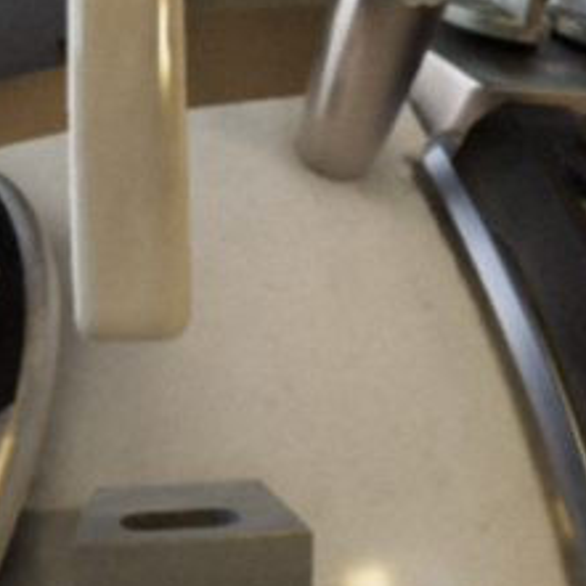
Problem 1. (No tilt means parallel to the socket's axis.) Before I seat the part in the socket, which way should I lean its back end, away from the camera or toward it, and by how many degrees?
Away from the camera, by 10 degrees.
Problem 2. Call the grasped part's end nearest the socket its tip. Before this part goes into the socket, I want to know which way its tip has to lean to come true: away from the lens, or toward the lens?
Toward the lens
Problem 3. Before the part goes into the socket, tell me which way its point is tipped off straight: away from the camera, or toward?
Away
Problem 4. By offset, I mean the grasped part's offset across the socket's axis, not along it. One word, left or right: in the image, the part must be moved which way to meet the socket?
right
